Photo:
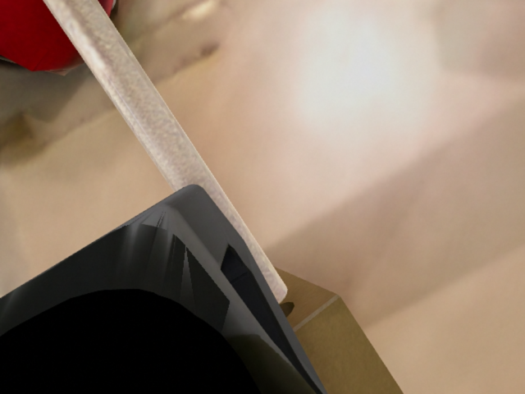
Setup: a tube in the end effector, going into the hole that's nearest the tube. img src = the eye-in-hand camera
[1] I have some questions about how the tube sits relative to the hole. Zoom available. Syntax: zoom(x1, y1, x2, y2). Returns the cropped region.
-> zoom(230, 260, 330, 360)
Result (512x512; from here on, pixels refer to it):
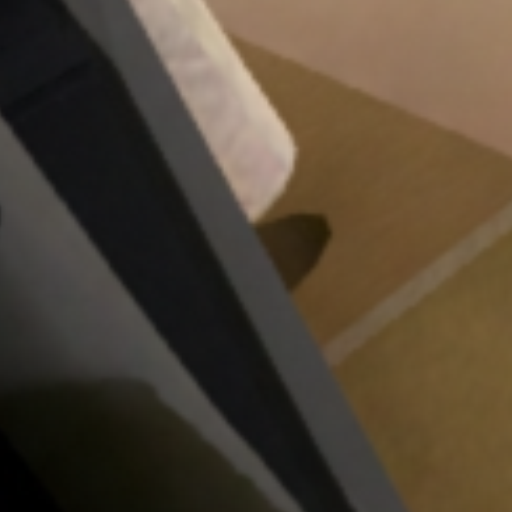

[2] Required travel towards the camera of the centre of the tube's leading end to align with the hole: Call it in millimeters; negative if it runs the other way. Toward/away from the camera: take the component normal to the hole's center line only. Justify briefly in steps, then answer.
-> Leading end at (218, 207), hole at (220, 294)
Gap along the axis ≈ 1.5 mm
Pushed straight in, it lands at (242, 243)
Its miss has a component of 29.4 px away from the camera
Scale that way ≈ 9.58 px/mm
Offset = 29.4 / 9.58 = 3.1 mm
Final answer: 3.1

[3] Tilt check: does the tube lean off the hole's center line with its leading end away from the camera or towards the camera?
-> away

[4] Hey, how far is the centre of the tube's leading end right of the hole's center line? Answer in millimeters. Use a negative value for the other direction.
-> 1.6

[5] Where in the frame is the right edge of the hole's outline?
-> (328, 218)

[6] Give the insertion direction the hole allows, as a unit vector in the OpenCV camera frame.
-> [0.54, 0.83, 0.15]

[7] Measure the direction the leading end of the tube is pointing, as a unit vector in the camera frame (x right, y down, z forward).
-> [0.53, 0.82, 0.23]
